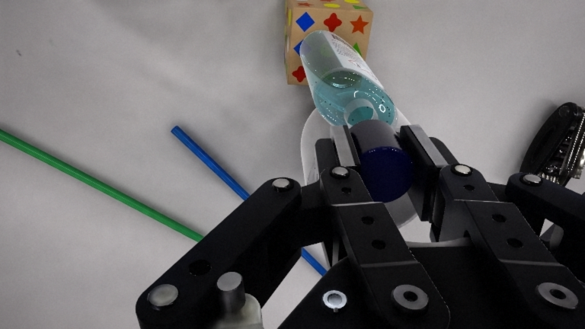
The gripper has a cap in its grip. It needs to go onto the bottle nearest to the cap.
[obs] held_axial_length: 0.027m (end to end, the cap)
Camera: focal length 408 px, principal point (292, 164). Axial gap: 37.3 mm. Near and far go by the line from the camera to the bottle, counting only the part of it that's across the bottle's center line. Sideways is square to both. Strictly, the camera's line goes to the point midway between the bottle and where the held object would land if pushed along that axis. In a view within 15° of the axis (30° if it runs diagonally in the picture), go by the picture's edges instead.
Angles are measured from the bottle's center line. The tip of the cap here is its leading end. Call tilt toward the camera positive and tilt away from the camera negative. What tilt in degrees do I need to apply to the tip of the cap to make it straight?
+3°
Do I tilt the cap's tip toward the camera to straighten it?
Yes.
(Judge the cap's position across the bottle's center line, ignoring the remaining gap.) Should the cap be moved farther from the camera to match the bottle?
Yes
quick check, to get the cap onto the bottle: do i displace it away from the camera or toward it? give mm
away from the camera, 4 mm
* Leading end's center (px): (369, 145)
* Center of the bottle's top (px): (359, 112)
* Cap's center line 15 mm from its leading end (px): (376, 162)
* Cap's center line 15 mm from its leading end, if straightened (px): (378, 163)
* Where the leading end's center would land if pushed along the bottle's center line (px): (351, 109)
